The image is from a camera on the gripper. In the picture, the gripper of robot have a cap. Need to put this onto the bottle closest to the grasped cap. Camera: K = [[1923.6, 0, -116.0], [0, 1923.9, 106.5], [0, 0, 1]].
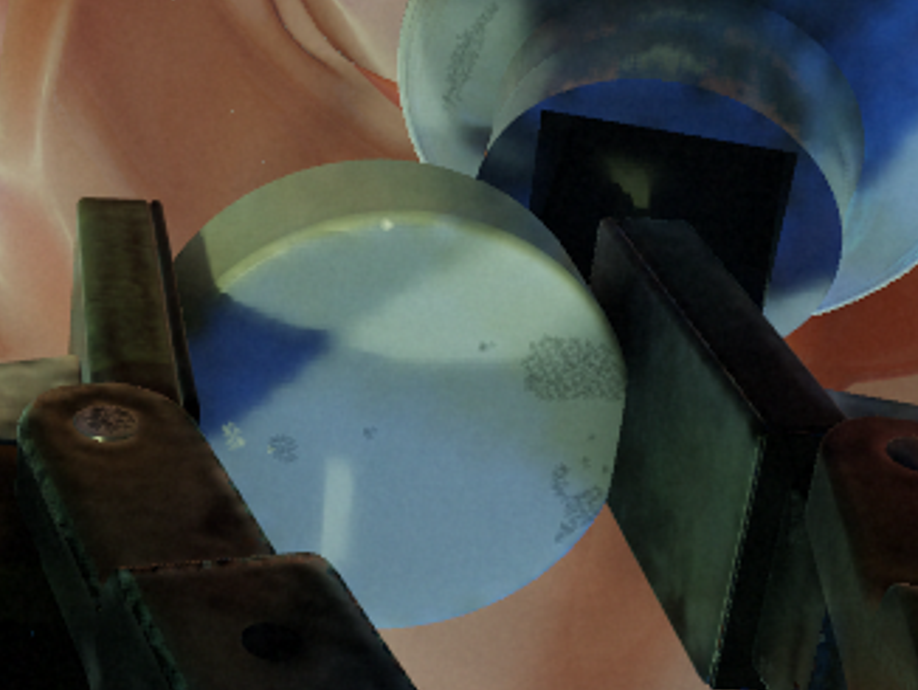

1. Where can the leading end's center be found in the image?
x=363, y=366
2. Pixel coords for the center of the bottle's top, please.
x=649, y=227
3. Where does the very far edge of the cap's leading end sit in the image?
x=329, y=556
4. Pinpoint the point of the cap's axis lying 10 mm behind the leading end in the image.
x=384, y=425
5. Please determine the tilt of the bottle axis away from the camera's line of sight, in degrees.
35
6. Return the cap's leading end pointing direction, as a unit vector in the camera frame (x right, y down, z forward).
[0.06, -0.36, 0.93]
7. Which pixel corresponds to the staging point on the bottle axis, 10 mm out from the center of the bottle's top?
x=634, y=293
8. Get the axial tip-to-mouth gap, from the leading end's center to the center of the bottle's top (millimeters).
20.8
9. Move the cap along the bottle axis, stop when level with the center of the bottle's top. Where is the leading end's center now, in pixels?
x=417, y=232
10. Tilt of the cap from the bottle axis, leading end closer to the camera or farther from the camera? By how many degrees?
16 degrees farther
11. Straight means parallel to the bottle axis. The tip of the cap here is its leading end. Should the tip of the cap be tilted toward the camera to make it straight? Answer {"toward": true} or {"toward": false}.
{"toward": true}
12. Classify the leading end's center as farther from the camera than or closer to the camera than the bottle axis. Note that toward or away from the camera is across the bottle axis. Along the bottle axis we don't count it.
Farther
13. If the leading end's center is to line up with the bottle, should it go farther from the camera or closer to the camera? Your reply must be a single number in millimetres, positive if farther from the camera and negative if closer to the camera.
-8.3
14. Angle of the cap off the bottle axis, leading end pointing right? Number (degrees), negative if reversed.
-21
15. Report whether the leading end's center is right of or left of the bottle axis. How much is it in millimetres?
19.3 mm left
